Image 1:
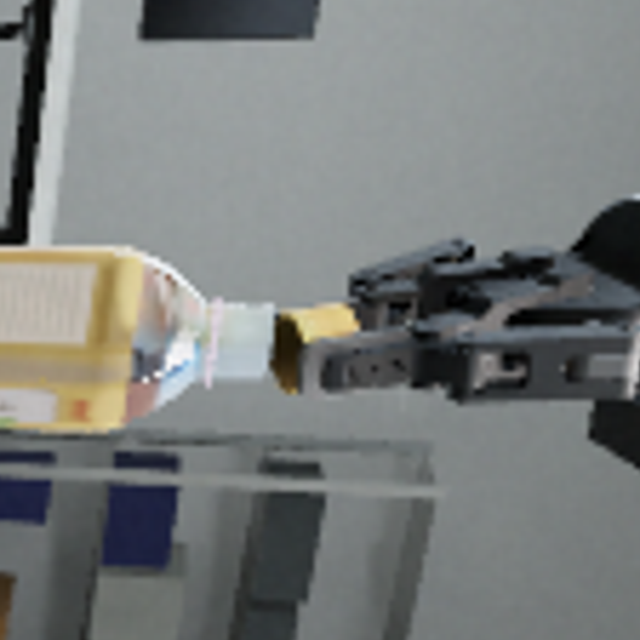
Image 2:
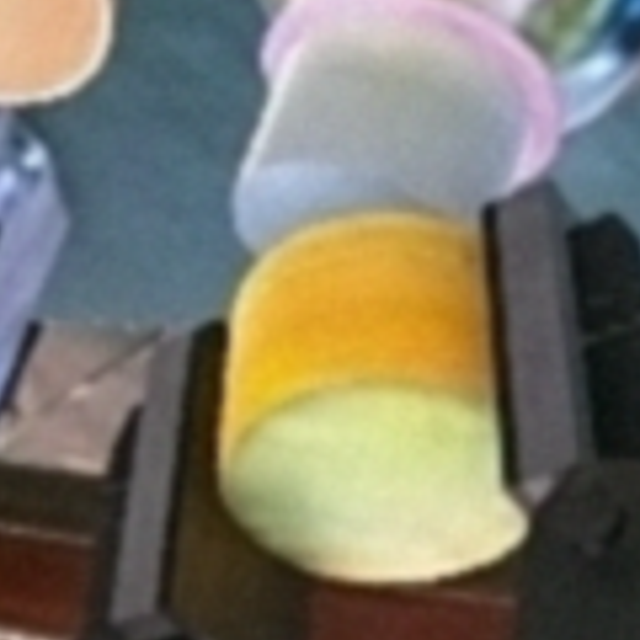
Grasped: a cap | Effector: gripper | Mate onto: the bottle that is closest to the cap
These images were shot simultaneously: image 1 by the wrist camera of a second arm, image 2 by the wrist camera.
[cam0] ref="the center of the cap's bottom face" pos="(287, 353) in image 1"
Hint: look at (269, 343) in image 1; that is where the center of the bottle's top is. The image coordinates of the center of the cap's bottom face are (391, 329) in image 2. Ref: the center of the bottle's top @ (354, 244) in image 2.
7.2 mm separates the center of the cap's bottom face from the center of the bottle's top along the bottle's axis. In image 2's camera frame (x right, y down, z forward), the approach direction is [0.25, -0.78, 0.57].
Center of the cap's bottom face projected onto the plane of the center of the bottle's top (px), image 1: (266, 352)
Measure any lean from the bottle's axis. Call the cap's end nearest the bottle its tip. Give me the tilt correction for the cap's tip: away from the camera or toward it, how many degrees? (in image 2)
Toward the camera, 17.9°
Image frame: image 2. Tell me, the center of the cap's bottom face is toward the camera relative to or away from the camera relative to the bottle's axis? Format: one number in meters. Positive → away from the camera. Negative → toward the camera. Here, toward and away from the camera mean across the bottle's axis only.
+0.0013
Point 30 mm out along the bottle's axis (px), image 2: (262, 503)
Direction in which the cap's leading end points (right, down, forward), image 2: [-0.04, -0.64, 0.76]
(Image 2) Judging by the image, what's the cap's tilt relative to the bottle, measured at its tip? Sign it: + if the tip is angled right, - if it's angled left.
-12.6°
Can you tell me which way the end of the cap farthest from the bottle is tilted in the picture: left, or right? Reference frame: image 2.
Right
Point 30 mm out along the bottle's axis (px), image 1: (355, 345)
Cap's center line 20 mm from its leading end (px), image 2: (391, 484)
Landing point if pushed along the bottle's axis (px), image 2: (410, 270)
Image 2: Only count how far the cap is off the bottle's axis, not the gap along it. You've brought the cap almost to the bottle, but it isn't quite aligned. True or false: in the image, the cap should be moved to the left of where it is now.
True
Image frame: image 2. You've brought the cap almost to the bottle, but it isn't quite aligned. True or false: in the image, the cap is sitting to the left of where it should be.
False
